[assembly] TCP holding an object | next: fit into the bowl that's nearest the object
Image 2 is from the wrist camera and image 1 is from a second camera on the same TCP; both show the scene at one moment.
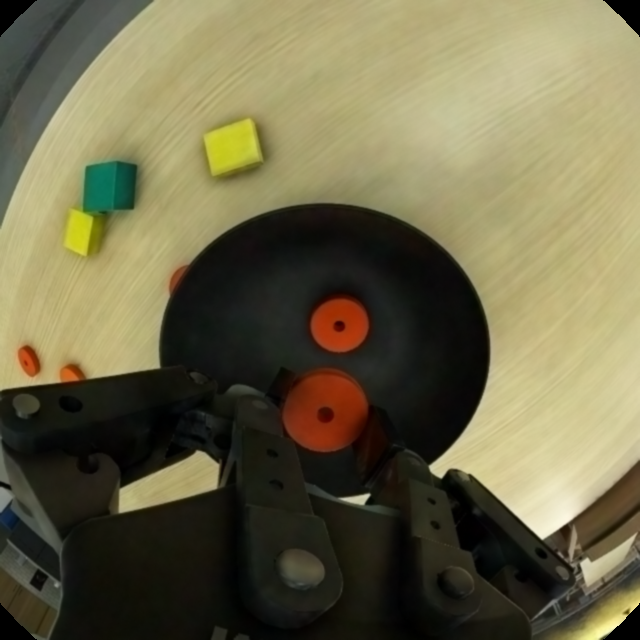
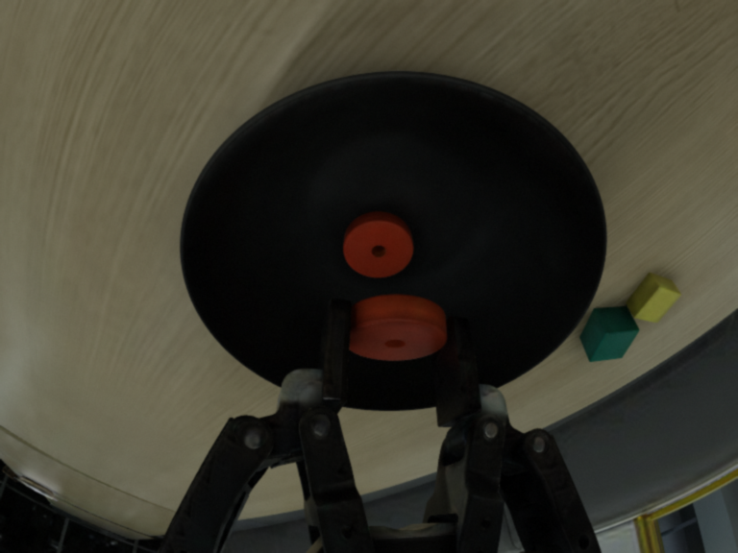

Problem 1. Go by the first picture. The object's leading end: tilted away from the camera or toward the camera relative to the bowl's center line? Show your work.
If it were straight, the object would be seen about 36° from end-on
It's seen about 21° from end-on
Its rear end leans 36 - 21 = 15° toward the camera, so its leading end points away from the camera
Answer: away
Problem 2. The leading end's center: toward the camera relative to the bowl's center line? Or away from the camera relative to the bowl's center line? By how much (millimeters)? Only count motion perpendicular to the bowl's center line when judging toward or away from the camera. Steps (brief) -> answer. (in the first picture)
The first picture: leading end at (324, 406), bowl at (323, 393)
The second picture: leading end at (394, 317), bowl at (396, 304)
Let g be the gap along the axis, d the offset away from the first picture's camera, and s the offset to the right in the first picture
s ≈ 0.7 mm
In the first picture it looks 5.8 mm out along the axis: 0.56 g + 0.83 d = 5.8
In the second picture it looks 4.9 mm out along the axis: 0.71 g - 0.7 d + 0.05 s = 4.9
Solving: g = 8.3 mm, d = 1.4 mm
Answer: away, 1.4 mm
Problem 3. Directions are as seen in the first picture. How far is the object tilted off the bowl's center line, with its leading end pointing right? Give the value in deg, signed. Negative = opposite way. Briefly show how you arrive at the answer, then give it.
Leading end at (324, 406)
10 mm back along its center line: (325, 414)
If it were straight, that would be at (324, 420)
The difference has a component of 1.0 px right
At about 2.36 px/mm, that's 1.0 / 2.36 = 0.4 mm
Its rear end leans asin(0.4 / 10) = 2° that way, so its leading end points left
Answer: -2
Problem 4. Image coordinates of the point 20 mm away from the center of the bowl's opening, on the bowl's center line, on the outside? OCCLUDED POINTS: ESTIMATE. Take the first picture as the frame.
(322, 420)
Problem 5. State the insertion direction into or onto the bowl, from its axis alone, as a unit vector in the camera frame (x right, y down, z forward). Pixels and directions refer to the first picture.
[0.03, -0.33, 0.94]
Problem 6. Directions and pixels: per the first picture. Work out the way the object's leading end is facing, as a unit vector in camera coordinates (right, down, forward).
[-0.02, -0.06, 1.00]
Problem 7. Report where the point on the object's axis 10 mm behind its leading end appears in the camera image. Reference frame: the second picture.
(395, 343)
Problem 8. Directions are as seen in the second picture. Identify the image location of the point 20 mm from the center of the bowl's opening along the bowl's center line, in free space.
(398, 345)
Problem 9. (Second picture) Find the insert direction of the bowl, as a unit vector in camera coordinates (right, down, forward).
[0.02, -0.66, 0.75]
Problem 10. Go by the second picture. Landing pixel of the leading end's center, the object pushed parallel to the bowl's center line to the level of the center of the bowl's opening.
(394, 302)
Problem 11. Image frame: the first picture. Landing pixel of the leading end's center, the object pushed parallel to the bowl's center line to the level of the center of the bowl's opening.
(324, 396)
